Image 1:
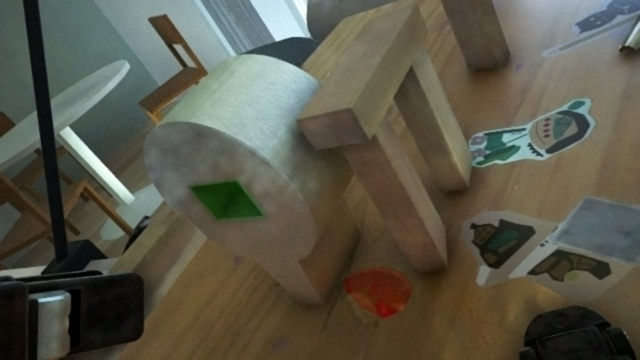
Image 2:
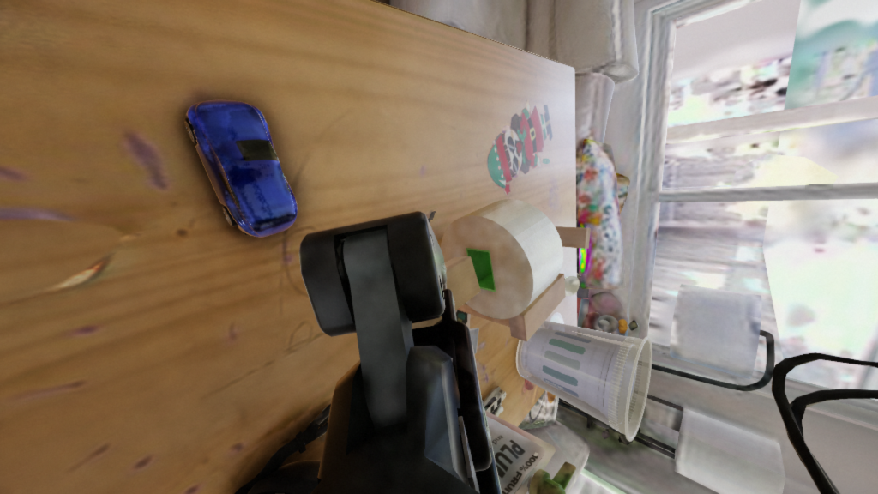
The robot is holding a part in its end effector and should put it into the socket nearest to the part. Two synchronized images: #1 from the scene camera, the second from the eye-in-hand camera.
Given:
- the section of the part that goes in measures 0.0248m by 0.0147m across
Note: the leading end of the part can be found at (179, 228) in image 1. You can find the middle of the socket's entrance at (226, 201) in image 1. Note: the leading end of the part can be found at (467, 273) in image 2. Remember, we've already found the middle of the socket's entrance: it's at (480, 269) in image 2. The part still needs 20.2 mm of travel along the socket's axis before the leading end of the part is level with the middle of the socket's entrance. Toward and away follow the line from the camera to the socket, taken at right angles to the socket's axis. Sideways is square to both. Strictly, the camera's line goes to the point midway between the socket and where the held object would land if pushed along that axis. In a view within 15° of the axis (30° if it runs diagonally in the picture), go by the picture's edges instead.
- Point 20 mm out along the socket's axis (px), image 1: (198, 237)
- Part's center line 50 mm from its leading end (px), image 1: (89, 340)
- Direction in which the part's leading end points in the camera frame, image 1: [0.42, -0.68, 0.60]
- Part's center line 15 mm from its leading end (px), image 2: (453, 283)
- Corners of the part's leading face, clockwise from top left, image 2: (454, 256), (471, 256), (481, 291), (465, 290)
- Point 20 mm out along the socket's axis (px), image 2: (463, 281)
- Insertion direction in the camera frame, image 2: [0.68, -0.35, 0.64]
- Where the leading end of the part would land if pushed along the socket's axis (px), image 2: (485, 262)
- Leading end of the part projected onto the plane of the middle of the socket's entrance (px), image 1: (208, 193)
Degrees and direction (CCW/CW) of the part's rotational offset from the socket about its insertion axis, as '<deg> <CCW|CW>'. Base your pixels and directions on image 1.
8 CCW
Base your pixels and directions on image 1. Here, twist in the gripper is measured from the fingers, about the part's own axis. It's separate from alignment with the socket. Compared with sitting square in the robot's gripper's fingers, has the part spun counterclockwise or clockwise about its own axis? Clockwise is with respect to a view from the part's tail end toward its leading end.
Counterclockwise
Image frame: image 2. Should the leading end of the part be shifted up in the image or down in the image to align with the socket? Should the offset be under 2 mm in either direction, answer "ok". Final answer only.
Down
